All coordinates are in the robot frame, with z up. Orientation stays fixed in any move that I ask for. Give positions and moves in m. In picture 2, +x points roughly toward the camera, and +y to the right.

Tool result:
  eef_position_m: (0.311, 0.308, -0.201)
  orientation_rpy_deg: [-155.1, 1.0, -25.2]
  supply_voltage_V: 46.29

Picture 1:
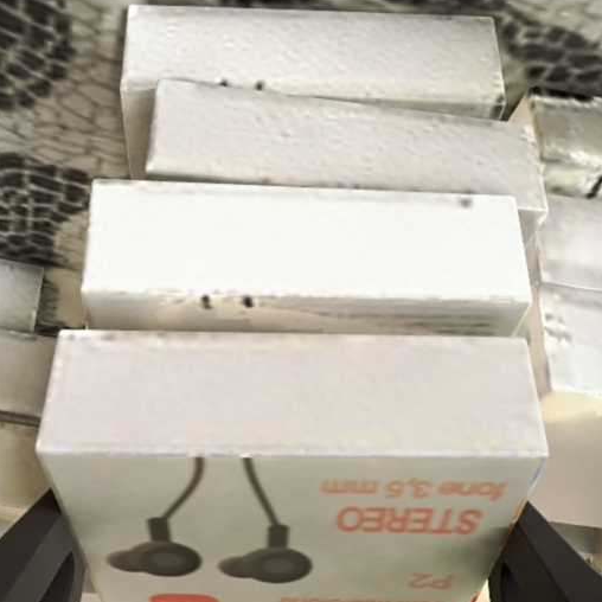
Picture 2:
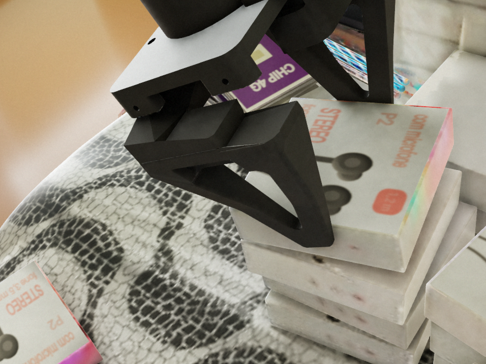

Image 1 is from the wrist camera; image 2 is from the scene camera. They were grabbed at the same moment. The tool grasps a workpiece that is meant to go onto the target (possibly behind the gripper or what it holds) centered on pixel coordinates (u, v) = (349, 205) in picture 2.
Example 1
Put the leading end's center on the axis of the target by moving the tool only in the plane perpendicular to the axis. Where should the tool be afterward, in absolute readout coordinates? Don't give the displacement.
(0.311, 0.309, -0.201)
